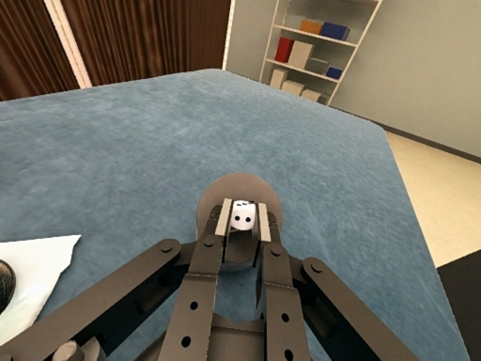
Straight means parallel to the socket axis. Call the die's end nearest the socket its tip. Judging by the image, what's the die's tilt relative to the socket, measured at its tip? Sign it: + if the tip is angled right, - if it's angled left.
14°
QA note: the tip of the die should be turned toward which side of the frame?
Left
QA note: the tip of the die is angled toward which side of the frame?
Right
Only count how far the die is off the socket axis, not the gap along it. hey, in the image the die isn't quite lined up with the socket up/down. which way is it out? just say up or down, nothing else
up
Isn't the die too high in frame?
Yes
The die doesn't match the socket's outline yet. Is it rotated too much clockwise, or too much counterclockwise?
It's rotated too much clockwise.
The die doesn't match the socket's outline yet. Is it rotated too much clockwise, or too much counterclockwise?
It's rotated too much clockwise.
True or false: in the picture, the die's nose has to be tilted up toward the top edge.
False
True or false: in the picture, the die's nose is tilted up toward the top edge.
True
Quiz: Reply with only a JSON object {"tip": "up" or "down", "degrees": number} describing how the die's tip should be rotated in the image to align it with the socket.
{"tip": "down", "degrees": 17}
